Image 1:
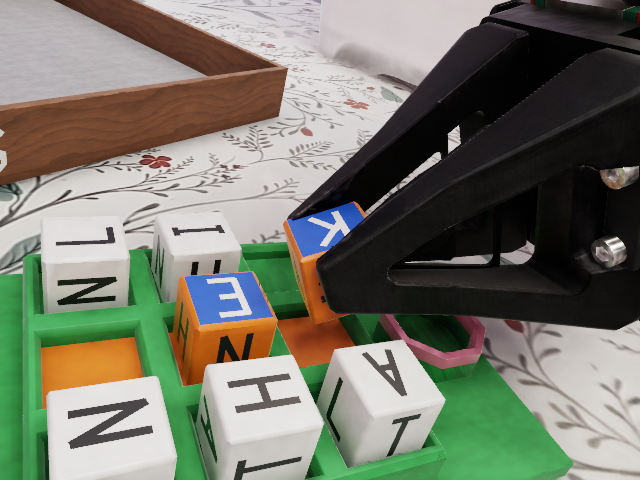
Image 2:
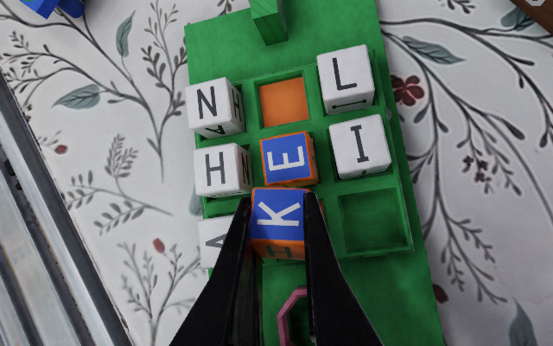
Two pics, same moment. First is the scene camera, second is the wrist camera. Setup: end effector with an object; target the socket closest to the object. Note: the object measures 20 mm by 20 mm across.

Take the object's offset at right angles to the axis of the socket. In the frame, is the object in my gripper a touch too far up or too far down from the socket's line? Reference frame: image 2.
down

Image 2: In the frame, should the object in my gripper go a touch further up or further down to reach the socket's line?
up

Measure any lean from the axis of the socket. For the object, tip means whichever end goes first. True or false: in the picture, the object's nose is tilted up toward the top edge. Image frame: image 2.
False

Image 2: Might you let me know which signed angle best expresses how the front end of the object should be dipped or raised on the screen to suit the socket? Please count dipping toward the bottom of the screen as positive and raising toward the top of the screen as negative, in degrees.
-22°

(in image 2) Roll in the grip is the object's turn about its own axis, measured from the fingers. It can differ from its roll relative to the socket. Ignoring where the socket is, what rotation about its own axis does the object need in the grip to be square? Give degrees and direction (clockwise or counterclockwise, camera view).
6° counterclockwise

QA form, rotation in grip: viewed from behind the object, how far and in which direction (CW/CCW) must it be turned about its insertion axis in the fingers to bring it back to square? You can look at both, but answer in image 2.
6° CCW

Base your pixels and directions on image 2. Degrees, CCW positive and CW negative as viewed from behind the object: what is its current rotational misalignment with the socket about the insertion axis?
-9°

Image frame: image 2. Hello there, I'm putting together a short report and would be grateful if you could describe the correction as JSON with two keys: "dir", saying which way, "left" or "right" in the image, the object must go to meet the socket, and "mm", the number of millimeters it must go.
{"dir": "right", "mm": 3.6}

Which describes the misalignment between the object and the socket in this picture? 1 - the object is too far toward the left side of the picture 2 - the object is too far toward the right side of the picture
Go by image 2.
1

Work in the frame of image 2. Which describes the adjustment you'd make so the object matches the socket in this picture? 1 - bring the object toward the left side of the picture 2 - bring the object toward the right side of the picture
2

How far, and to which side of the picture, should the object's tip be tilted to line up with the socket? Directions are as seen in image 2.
5° to the right

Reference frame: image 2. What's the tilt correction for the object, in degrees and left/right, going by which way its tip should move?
5° right
